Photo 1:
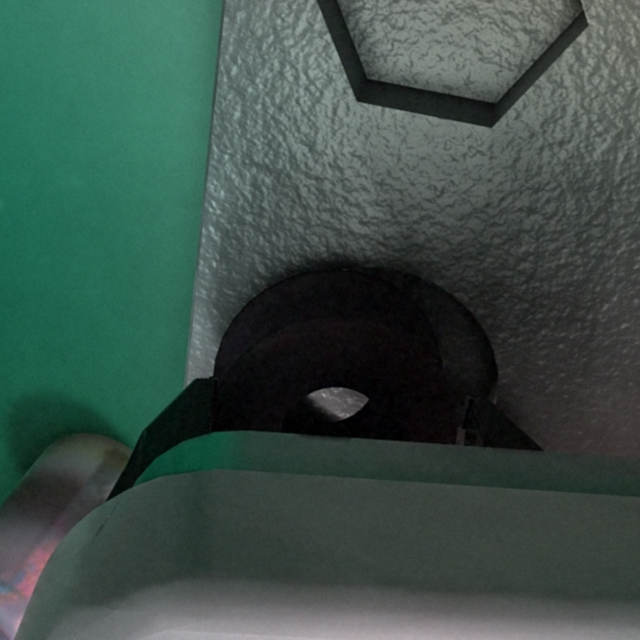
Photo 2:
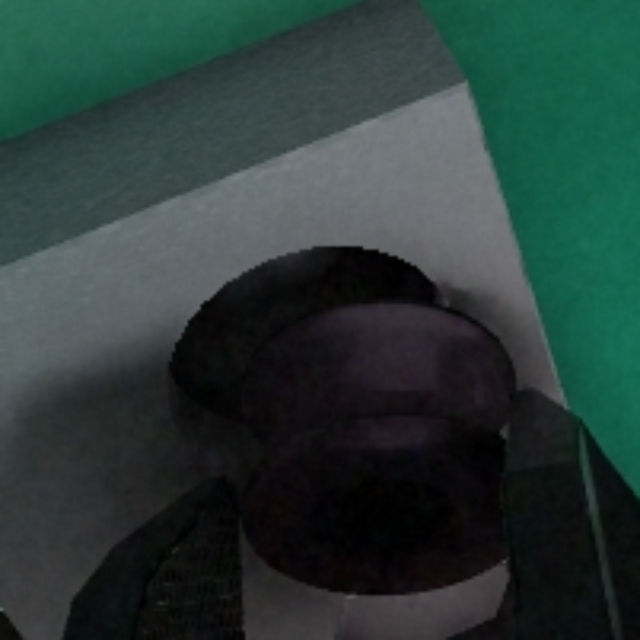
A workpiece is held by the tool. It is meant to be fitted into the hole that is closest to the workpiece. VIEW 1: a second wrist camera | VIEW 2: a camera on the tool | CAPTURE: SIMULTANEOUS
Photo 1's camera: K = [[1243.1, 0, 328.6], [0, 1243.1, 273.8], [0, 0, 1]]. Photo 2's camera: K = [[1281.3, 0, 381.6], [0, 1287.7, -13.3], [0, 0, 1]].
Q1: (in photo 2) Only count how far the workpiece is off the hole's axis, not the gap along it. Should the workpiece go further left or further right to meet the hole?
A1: left
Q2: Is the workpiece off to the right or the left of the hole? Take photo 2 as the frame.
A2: It's off to the right.
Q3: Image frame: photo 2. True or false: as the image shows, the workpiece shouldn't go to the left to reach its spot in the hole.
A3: False
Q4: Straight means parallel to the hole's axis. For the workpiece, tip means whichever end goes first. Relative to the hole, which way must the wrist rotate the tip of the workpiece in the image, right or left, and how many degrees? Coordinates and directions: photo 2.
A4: Left, 13 degrees
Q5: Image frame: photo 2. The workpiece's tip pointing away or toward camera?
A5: toward
